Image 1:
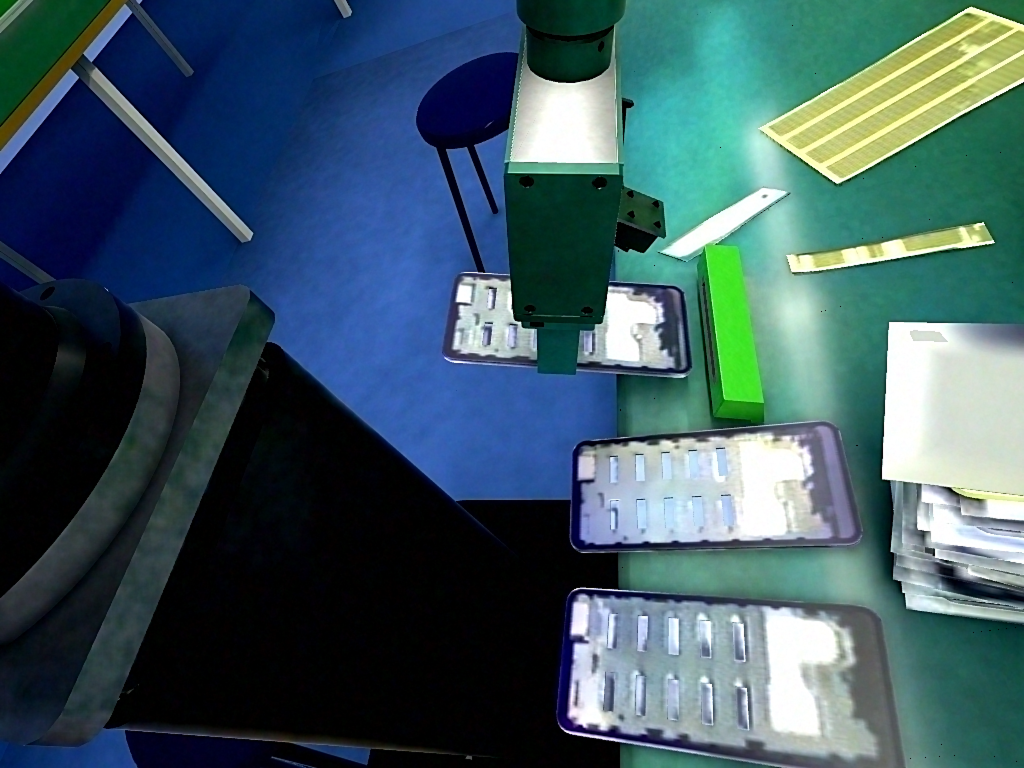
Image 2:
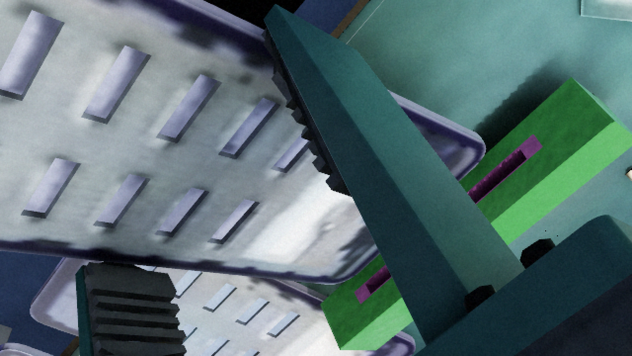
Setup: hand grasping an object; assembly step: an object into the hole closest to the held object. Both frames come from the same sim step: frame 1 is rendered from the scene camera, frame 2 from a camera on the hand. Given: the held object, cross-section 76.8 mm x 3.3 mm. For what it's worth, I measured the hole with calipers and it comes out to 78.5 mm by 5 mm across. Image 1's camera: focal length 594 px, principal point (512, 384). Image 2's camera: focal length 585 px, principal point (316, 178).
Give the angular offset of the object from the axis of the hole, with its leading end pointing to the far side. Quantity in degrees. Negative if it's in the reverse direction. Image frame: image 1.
0
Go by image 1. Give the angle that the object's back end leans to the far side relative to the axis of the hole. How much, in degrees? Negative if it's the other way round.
0
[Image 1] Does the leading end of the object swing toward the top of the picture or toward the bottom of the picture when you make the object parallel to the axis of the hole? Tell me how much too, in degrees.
0°
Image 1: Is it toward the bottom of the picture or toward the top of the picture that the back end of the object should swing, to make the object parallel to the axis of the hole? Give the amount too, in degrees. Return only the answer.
0°
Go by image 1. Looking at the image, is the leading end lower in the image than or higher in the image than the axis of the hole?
lower
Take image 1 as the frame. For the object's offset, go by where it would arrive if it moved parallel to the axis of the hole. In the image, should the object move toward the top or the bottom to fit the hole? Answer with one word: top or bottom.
top
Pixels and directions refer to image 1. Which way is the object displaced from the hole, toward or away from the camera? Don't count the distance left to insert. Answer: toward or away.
away
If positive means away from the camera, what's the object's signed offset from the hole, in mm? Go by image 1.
+1 mm
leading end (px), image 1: (688, 329)
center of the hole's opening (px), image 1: (708, 327)
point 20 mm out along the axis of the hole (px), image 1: (678, 325)
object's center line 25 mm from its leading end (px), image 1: (651, 327)
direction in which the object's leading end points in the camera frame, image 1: [1.00, 0.07, -0.03]
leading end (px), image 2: (412, 219)
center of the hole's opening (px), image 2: (439, 226)
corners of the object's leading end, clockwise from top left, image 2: (349, 271), (480, 150), (485, 157), (352, 279)
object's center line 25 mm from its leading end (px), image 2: (366, 207)
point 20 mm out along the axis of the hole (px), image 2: (406, 218)
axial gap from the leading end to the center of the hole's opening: 13 mm
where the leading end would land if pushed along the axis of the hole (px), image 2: (432, 224)
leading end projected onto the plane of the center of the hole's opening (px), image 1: (707, 331)
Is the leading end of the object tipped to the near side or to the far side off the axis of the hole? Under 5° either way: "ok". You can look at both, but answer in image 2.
ok
